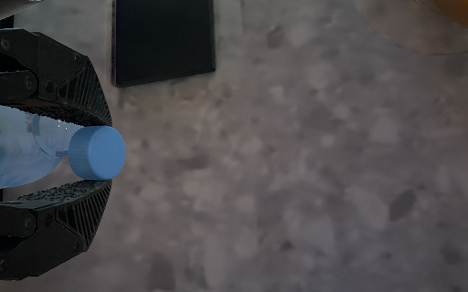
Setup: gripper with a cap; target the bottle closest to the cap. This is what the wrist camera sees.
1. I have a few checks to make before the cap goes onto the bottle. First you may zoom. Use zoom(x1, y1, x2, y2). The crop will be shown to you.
zoom(0, 60, 170, 230)
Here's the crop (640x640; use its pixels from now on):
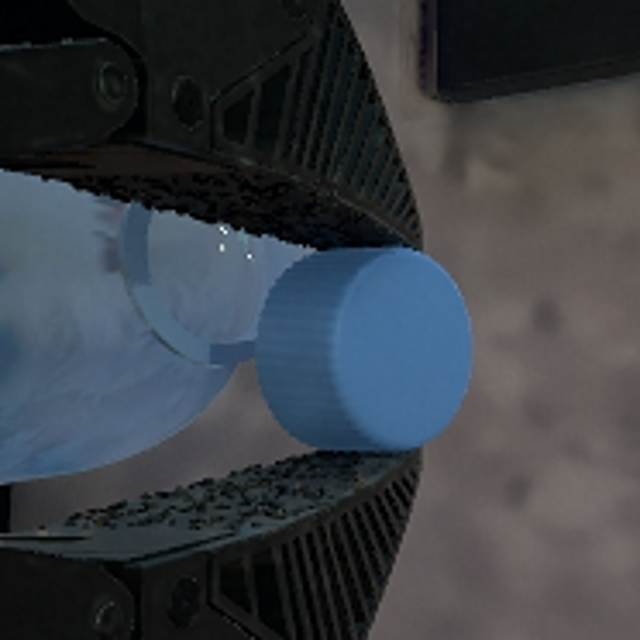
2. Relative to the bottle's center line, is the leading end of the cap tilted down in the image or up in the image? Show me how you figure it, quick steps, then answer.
Leading end at (335, 350)
10 mm back along its center line: (389, 349)
If it were straight, that would be at (392, 343)
The difference has a component of 5.6 px down in the image
At about 6.72 px/mm, that's 5.6 / 6.72 = 0.8 mm
Its tail end leans asin(0.8 / 10) = 5° that way, so its leading end points up in the image
So: Up
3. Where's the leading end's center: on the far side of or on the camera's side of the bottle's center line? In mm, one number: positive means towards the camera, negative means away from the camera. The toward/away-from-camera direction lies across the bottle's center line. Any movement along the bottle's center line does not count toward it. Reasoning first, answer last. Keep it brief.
Leading end at (335, 350), bottle at (272, 252)
Gap along the axis ≈ 5.3 mm
Pushed straight on, it lands at (306, 353)
Its miss has a component of 16.2 px away from the camera
Scale that way ≈ 4.75 px/mm
Offset = 16.2 / 4.75 = 3.4 mm
So: -3.4
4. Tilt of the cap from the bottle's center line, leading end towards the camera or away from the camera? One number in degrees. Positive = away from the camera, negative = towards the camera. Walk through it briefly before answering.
If it were straight, the cap would be seen about 51° from end-on
It's seen about 46° from end-on
Its tail end leans 51 - 46 = 5° towards the camera, so its leading end points away from the camera
So: 5
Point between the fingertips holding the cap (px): (385, 349)
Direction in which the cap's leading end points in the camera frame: [-0.94, 0.02, 0.34]
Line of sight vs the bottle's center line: 49°
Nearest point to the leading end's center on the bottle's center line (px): (301, 247)
